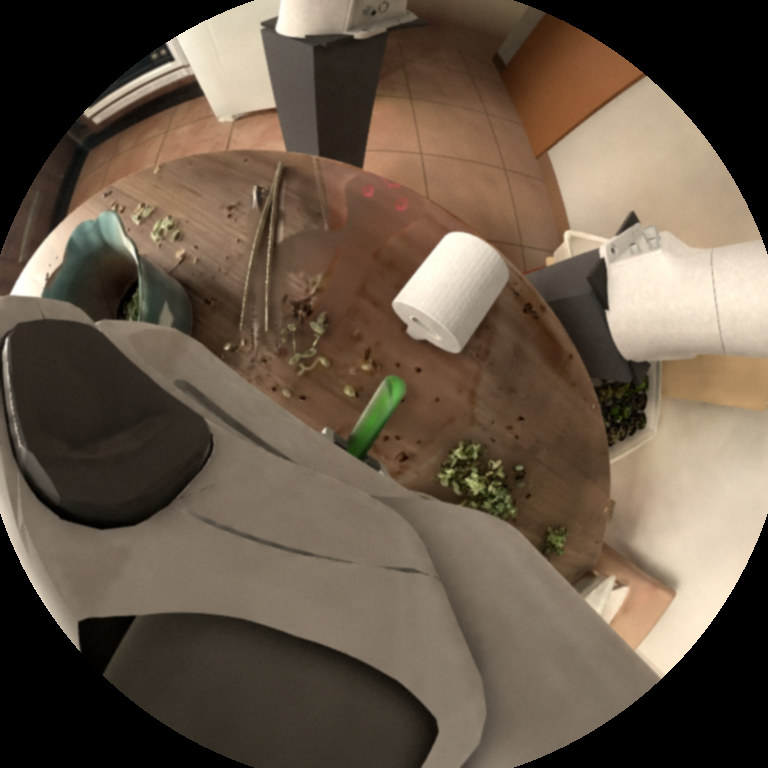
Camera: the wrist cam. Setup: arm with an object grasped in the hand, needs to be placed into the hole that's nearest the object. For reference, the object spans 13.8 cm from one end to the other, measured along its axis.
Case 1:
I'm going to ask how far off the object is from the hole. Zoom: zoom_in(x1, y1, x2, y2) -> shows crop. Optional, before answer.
zoom_in(310, 310, 490, 490)
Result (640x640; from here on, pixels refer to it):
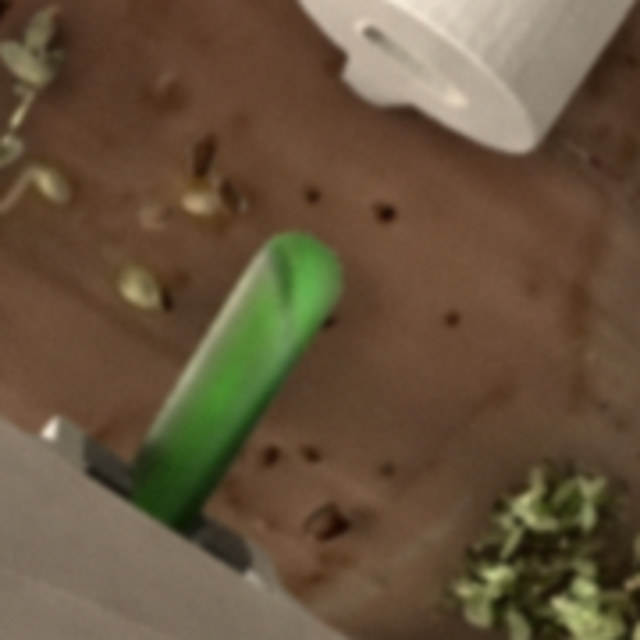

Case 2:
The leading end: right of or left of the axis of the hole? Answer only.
Right

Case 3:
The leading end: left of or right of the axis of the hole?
Right

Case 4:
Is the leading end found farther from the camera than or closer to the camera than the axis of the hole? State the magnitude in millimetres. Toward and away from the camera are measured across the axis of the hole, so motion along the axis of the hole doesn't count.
Unclear from this view: somewhere between 5 mm closer and 6 mm farther. A closer look or another angle would help.
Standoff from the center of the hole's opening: 34 mm
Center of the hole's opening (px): (411, 64)
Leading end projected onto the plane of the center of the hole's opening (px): (434, 84)

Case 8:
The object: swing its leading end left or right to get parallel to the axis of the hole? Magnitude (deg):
3.0 degrees right

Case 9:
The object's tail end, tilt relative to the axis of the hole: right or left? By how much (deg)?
3.0 degrees right
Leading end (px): (318, 243)
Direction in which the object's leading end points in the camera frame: [0.54, -0.83, 0.15]

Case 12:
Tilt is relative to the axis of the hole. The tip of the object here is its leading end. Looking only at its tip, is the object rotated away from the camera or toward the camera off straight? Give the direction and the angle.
Away from the camera, 8.6°

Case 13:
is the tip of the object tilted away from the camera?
yes
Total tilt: 9.1 degrees
